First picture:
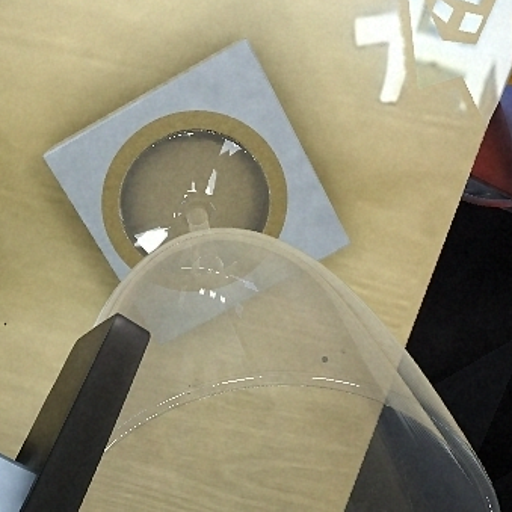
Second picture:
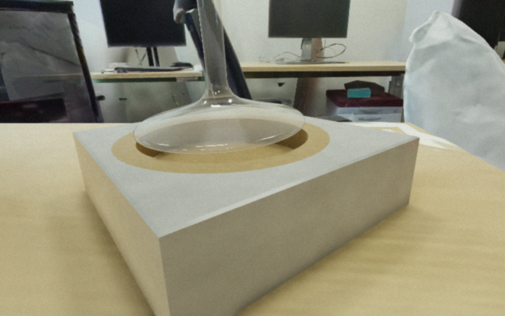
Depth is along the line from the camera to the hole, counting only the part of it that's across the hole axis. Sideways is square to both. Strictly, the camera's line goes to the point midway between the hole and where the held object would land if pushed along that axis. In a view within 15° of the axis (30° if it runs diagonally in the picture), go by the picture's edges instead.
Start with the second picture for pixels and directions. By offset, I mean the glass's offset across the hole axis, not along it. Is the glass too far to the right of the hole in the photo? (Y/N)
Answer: N
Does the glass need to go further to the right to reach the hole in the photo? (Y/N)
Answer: Y
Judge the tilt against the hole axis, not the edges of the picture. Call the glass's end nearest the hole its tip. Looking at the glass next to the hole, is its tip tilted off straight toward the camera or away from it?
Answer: Its tip is tilted off away from the camera.
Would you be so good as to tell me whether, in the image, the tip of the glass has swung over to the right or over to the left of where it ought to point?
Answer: It has swung 2° over to the right.
